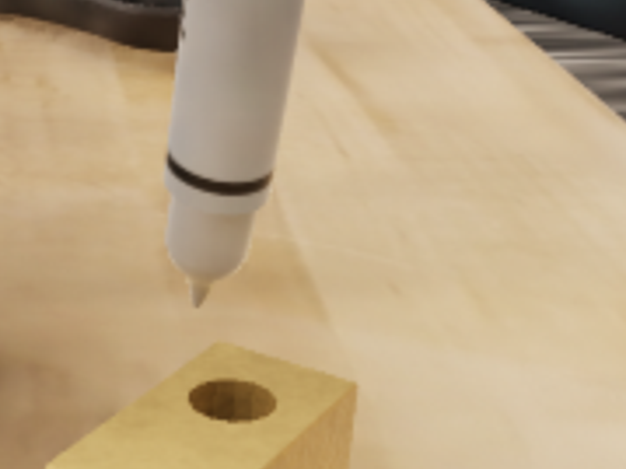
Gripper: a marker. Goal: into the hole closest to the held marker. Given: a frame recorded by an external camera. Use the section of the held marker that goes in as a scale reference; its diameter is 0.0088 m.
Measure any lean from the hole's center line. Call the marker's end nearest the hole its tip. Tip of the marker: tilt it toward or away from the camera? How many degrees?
Toward, 13°
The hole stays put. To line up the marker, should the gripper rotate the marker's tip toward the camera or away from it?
Rotate the tip 13° toward the camera.
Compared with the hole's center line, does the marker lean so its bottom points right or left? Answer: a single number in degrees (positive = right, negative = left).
-5
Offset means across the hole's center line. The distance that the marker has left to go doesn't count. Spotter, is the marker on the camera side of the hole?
No
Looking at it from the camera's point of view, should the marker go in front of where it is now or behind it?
front
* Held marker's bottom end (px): [196, 305]
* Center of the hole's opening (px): [232, 400]
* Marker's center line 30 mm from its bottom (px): [239, 40]
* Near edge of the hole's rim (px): [231, 422]
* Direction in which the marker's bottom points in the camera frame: [-0.16, 0.70, 0.69]
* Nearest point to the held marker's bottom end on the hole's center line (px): [237, 330]
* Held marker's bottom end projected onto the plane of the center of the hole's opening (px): [193, 373]
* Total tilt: 13°
